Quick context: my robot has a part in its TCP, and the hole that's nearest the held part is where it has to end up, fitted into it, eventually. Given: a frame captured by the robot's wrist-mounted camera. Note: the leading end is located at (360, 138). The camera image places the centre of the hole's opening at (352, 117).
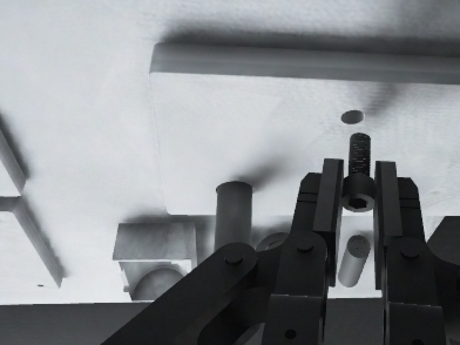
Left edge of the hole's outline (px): (341, 119)
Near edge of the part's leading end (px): (359, 131)
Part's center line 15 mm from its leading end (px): (359, 171)
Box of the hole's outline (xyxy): [341, 110, 364, 124]
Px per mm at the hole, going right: 2.6
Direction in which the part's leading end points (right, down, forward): [0.08, -0.70, 0.71]
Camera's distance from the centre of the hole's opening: 20.6 cm
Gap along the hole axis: 8.2 mm
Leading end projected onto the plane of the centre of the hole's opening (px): (357, 120)
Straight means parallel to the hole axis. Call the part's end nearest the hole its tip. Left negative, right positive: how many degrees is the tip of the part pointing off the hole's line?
8°
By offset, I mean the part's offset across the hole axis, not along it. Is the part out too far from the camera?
Yes
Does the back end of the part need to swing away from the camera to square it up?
Yes
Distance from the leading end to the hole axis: 3.0 mm
